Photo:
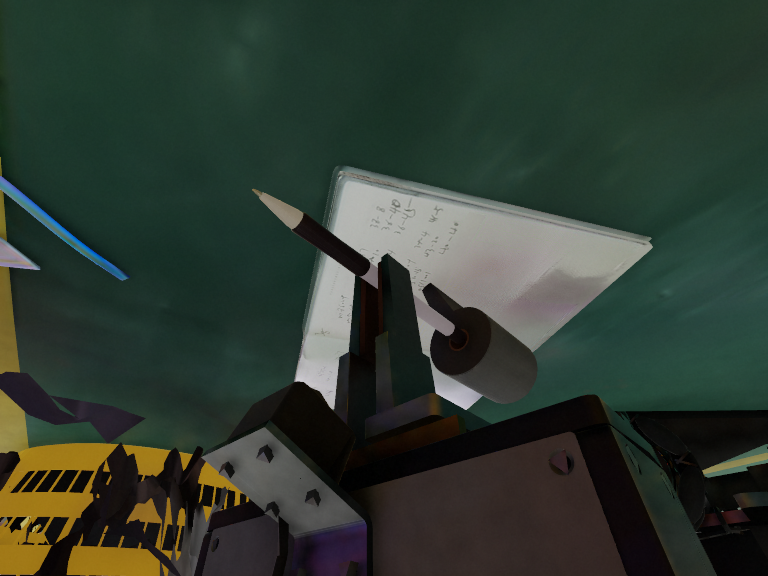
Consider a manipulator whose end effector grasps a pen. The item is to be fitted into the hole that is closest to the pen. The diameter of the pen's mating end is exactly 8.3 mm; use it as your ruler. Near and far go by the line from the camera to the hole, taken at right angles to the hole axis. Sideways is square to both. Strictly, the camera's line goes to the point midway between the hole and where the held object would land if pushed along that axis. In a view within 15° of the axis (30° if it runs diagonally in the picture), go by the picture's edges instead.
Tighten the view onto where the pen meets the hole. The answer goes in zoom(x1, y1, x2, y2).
zoom(420, 280, 520, 380)
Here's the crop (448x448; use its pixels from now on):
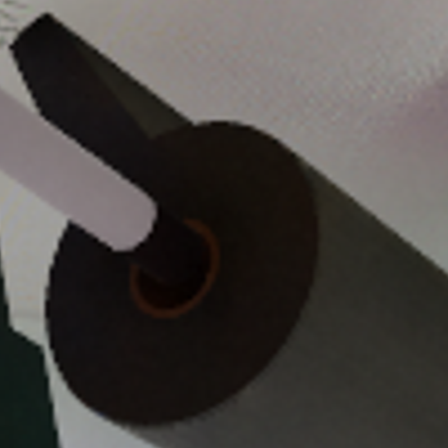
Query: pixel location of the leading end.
(180, 258)
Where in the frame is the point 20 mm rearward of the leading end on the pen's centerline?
(91, 194)
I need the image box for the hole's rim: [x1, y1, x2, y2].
[136, 227, 211, 309]
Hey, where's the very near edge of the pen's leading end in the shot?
(201, 272)
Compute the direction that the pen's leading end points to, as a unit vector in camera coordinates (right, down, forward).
[0.67, 0.47, 0.58]
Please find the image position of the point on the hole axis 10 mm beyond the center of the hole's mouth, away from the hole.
(128, 237)
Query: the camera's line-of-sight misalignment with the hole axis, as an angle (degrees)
42 deg
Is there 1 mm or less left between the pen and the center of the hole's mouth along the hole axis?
Yes
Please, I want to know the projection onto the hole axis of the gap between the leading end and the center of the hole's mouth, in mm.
0.2 mm
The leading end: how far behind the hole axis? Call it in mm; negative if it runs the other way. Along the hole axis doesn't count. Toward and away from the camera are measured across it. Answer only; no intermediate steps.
-0.3
